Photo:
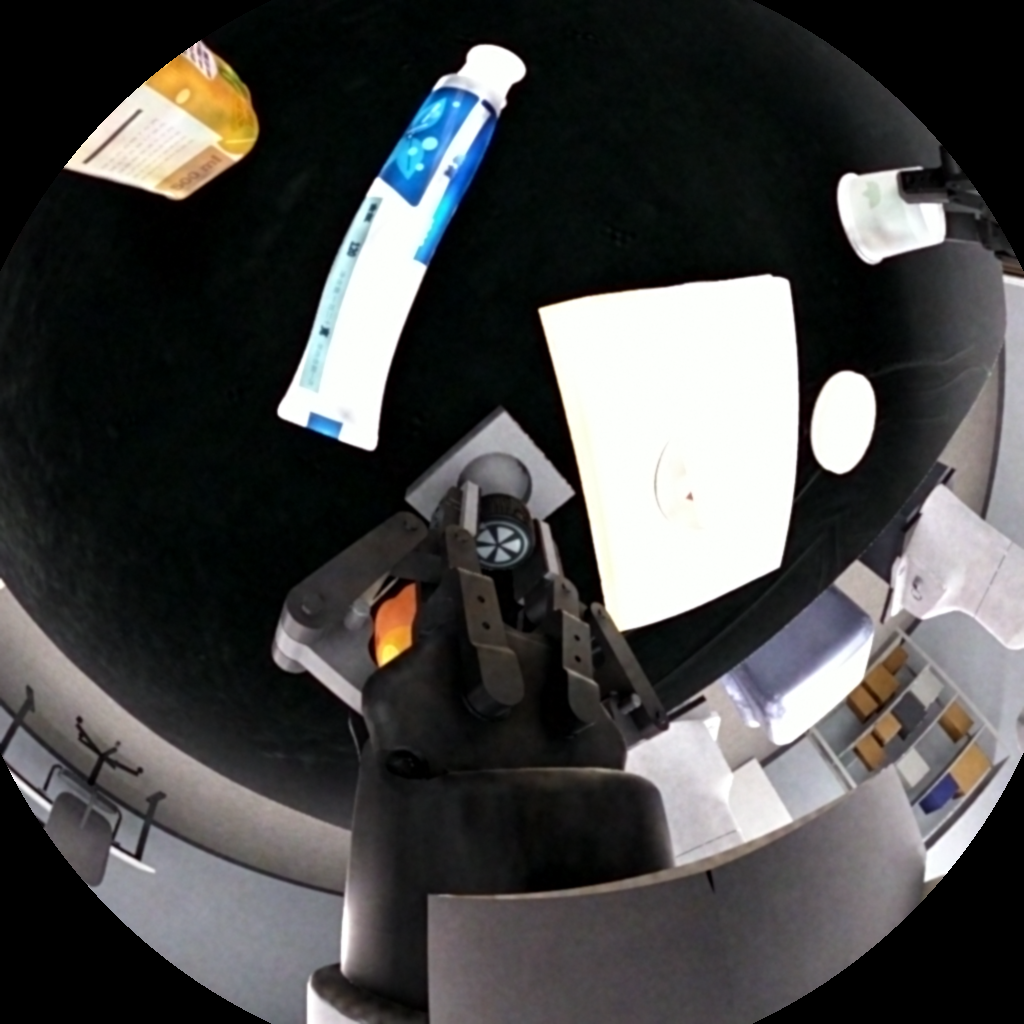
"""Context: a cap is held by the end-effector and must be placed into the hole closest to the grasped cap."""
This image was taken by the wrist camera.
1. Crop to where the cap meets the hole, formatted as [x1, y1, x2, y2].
[390, 380, 600, 590]
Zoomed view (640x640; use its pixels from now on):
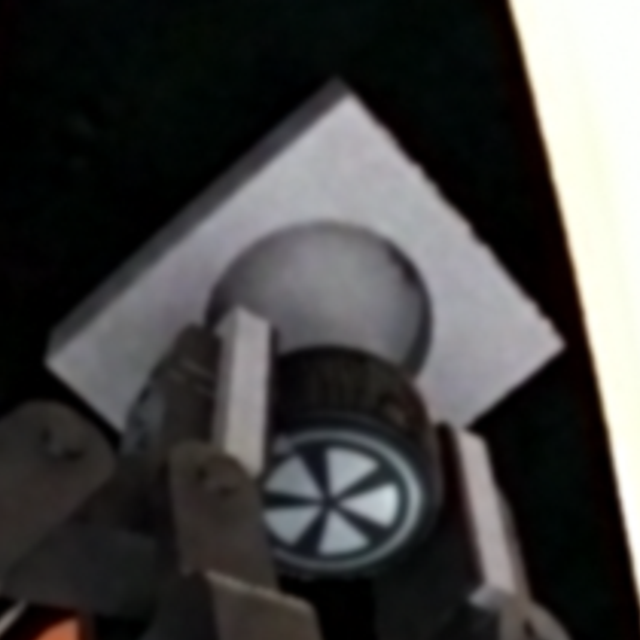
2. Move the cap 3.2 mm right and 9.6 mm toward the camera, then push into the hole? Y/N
No. Swing the cap's back end 9° right and 7° toward the camera, pivoting on its leading end. Then make that move, and push it straight in.
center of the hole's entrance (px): (319, 331)
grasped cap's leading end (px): (328, 433)
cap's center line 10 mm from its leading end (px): (328, 475)
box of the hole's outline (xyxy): [202, 220, 433, 435]
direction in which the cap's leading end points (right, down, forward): [-0.04, -0.57, 0.82]
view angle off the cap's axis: 36°
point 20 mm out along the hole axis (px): (336, 386)
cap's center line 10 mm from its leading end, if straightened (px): (337, 465)
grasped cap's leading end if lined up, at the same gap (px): (332, 371)
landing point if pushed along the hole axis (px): (315, 390)
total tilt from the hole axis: 11°
